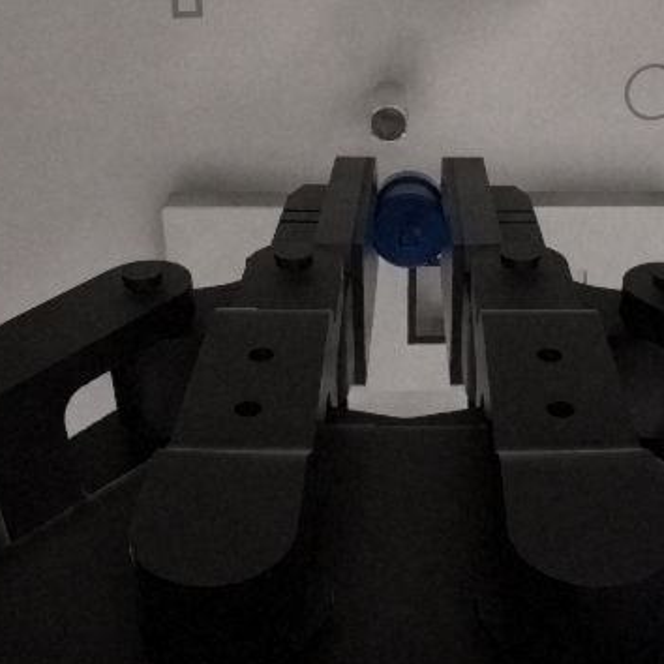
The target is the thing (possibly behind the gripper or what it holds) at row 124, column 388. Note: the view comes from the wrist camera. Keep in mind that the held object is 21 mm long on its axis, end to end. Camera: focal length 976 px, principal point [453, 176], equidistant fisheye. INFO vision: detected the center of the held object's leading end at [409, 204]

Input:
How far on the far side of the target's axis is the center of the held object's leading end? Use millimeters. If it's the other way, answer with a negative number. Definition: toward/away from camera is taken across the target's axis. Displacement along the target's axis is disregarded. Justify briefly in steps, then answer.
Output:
Leading end at [409, 204], target at [388, 124]
Gap along the axis ≈ 25.7 mm
Pushed straight on, it lands at [407, 151]
Its miss has a component of 27.4 px away from the camera
Scale that way ≈ 4.79 px/mm
Offset = 27.4 / 4.79 = 5.7 mm
=> 5.7

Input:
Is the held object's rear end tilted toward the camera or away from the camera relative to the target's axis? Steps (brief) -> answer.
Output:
Leading end at [409, 204]
20 mm back along its center line: [408, 239]
If it were straight, that would be at [411, 257]
The difference has a component of 17.6 px toward the camera
At about 5.81 px/mm, that's 17.6 / 5.81 = 3.0 mm
Its rear end leans asin(3.0 / 20) = 9° that way, so its leading end points away from the camera
=> toward
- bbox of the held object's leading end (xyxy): [373, 169, 445, 238]
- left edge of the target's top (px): [367, 124]
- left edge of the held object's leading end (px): [373, 205]
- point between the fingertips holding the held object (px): [408, 228]
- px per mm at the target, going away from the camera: 4.8
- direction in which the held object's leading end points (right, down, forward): [-0.04, -0.24, 0.97]
